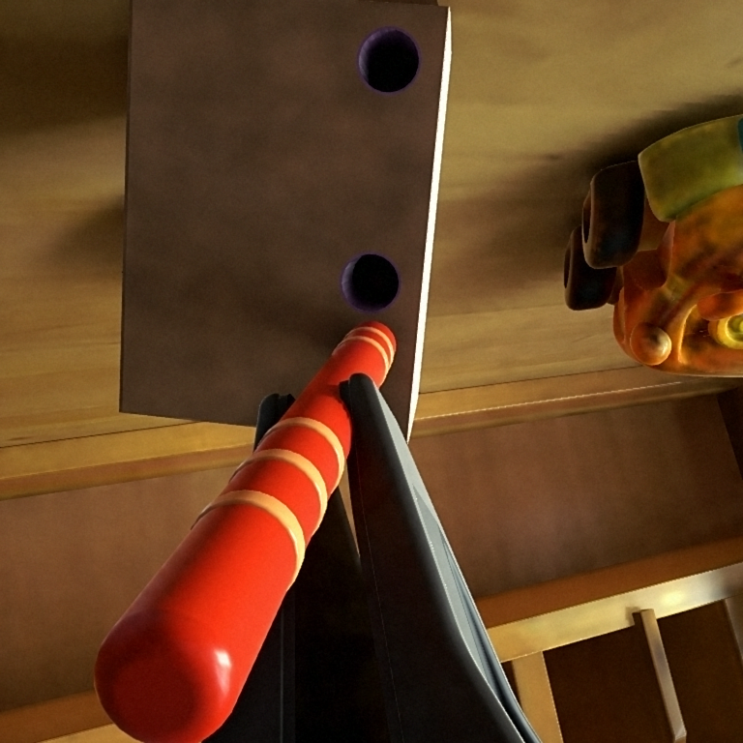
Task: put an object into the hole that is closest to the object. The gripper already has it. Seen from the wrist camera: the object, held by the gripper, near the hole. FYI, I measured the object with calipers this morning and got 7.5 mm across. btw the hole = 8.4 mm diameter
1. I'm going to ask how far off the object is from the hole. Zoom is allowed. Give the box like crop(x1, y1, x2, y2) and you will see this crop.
crop(220, 220, 500, 500)
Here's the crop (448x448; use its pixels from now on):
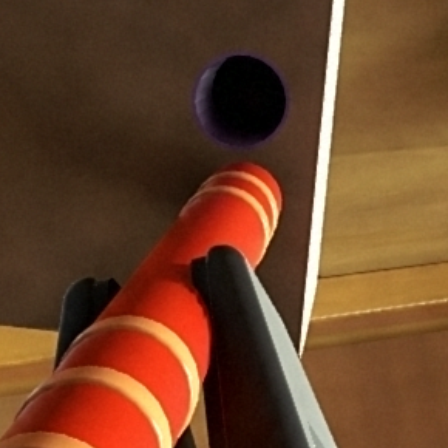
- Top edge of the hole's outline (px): (240, 55)
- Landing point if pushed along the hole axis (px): (246, 194)
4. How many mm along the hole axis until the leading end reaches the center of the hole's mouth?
Can't tell exactly when looking along the axis: about 0 to 8 mm. A side view would help.
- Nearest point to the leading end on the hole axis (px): (238, 102)
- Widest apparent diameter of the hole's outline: 92 px
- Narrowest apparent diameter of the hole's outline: 90 px
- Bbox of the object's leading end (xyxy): [205, 159, 282, 235]
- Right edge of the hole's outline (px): (285, 101)
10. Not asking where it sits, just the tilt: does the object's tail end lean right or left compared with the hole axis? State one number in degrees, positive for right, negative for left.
-1.3
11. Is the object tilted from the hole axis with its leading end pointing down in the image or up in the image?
Up
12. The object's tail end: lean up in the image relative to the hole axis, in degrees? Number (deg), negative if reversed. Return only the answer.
-2.7
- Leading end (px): (244, 197)
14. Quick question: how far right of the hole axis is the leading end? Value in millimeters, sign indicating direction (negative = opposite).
+0.6
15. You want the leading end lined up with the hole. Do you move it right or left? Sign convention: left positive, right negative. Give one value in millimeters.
+0.6
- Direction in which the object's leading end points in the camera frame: [0.12, -0.23, 0.97]
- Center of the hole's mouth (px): (240, 101)
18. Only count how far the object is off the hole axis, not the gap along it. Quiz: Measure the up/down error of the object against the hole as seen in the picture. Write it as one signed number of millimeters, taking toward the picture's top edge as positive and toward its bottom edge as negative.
-8.8 mm
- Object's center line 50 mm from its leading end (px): (134, 375)
